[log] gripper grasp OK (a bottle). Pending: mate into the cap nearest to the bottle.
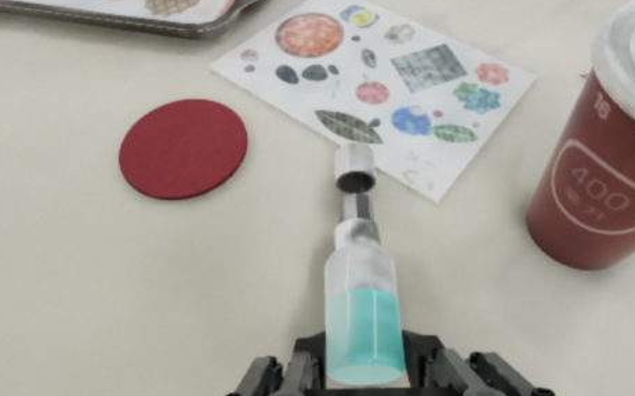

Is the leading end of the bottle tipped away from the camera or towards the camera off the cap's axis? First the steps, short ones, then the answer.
If it were straight, the bottle would be seen about 57° from end-on
It's seen about 52° from end-on
Its tail end leans 57 - 52 = 5° towards the camera, so its leading end points away from the camera
=> Away

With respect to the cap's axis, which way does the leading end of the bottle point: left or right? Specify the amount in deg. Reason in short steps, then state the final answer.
Leading end at x=355, y=203
50 mm back along its center line: x=360, y=279
If it were straight, that would be at x=359, y=282
The difference has a component of 0.6 px right
At about 1.91 px/mm, that's 0.6 / 1.91 = 0.3 mm
Its tail end leans asin(0.3 / 50) = 0° that way
=> 0 deg

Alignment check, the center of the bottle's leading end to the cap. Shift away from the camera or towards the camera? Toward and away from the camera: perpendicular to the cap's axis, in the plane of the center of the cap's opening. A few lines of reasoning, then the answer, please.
Leading end at x=355, y=203, cap at x=355, y=183
Gap along the axis ≈ 19.4 mm
Pushed straight in, it lands at x=354, y=176
Its miss has a component of 6.5 px towards the camera
Scale that way ≈ 0.97 px/mm
Offset = 6.5 / 0.97 = 6.7 mm
=> Away

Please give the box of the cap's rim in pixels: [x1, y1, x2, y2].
[338, 172, 373, 192]

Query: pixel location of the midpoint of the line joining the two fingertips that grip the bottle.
x=362, y=333

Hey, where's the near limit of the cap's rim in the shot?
x=355, y=172

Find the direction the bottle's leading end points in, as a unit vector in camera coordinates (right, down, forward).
[-0.01, -0.83, 0.56]
